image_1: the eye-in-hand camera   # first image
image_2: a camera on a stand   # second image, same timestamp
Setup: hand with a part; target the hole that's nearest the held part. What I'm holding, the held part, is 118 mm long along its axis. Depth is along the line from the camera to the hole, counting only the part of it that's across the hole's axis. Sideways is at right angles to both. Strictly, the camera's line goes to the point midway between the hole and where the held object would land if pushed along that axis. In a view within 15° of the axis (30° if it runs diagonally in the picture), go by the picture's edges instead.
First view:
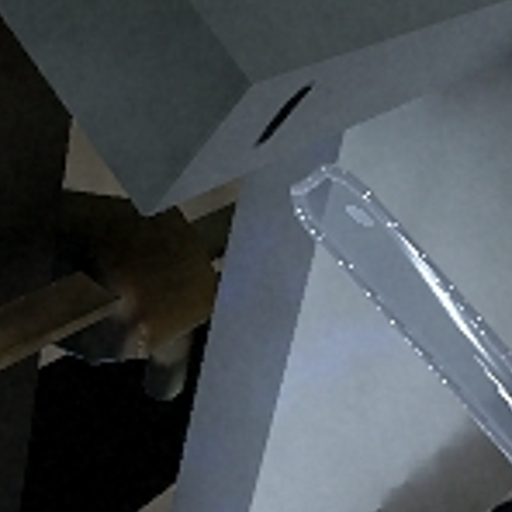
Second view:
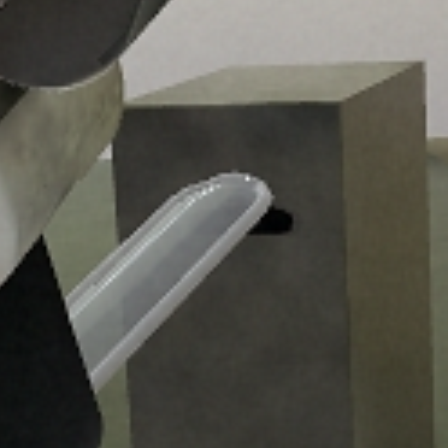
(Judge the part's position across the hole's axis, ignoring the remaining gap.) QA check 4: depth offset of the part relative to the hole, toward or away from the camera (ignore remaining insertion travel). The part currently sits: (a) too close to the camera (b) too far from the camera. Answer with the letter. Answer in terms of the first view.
a

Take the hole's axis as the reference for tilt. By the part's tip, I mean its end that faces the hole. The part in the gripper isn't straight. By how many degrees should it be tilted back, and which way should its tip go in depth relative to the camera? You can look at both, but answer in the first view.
19°, tip away from the camera

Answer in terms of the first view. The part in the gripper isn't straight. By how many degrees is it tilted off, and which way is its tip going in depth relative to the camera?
19°, tip toward the camera

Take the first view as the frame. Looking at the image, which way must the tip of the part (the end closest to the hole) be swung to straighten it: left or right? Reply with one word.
right

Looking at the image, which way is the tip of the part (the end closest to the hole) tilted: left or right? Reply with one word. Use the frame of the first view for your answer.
left
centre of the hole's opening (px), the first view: (281, 116)
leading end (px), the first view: (305, 176)
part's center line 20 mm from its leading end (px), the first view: (423, 309)
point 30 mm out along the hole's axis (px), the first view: (439, 325)
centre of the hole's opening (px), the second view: (240, 219)
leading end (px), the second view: (238, 179)
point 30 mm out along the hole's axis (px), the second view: (141, 279)
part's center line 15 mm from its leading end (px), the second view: (169, 250)
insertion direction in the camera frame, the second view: [0.34, -0.23, 0.91]
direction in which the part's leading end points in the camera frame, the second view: [0.47, -0.49, 0.73]
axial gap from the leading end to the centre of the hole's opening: 8.7 mm
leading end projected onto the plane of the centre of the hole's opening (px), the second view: (263, 166)
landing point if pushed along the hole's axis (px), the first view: (258, 114)
